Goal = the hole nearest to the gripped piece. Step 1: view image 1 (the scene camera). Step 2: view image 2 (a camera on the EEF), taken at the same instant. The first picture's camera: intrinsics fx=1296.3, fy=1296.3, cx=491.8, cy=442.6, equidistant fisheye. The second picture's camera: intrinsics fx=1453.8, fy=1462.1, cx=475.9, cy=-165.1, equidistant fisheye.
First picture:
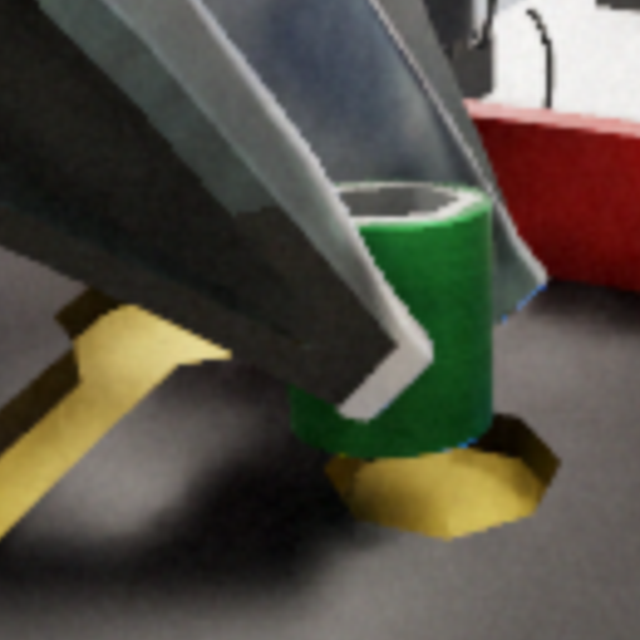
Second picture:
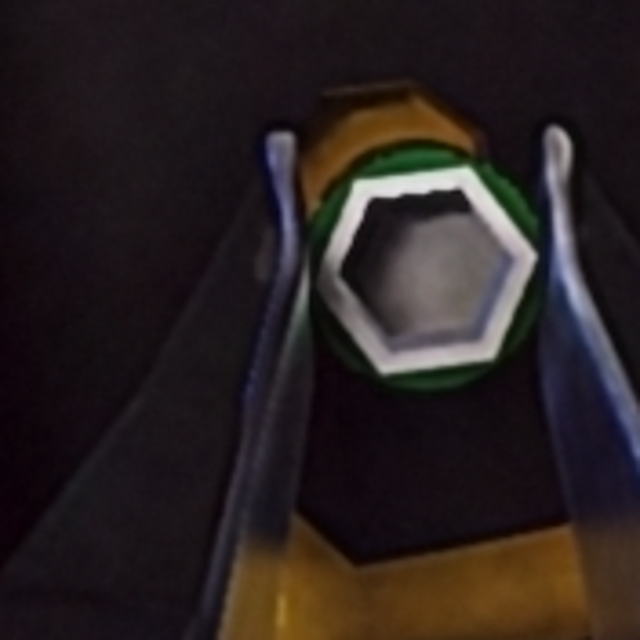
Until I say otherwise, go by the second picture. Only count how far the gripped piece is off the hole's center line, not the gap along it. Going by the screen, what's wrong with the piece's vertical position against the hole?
It's low
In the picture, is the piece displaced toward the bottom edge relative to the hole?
Yes
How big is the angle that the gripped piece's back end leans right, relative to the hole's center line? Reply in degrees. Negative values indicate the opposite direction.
-9.5
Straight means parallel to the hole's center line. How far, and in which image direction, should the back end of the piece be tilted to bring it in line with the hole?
9.5° to the right
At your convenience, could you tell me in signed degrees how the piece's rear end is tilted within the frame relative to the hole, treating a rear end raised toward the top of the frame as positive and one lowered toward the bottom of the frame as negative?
-5.3°
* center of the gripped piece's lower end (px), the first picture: [391, 419]
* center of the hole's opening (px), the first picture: [443, 465]
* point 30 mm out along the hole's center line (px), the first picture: [437, 214]
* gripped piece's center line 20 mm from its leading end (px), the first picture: [385, 239]
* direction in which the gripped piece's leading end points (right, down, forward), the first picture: [0.00, 0.92, 0.40]
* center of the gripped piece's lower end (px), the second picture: [414, 243]
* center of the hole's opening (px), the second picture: [385, 196]
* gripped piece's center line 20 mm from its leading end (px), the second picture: [423, 266]
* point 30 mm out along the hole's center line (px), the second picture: [447, 189]
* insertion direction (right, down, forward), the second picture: [-0.24, 0.26, 0.93]
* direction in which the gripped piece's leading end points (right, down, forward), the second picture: [-0.08, 0.17, 0.98]
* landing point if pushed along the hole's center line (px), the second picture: [404, 242]
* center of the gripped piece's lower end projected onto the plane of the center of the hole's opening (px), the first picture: [393, 462]
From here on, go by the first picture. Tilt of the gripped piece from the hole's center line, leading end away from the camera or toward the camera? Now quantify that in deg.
toward, 10.9°
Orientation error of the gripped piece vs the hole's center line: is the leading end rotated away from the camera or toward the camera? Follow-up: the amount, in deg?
toward, 10.9°
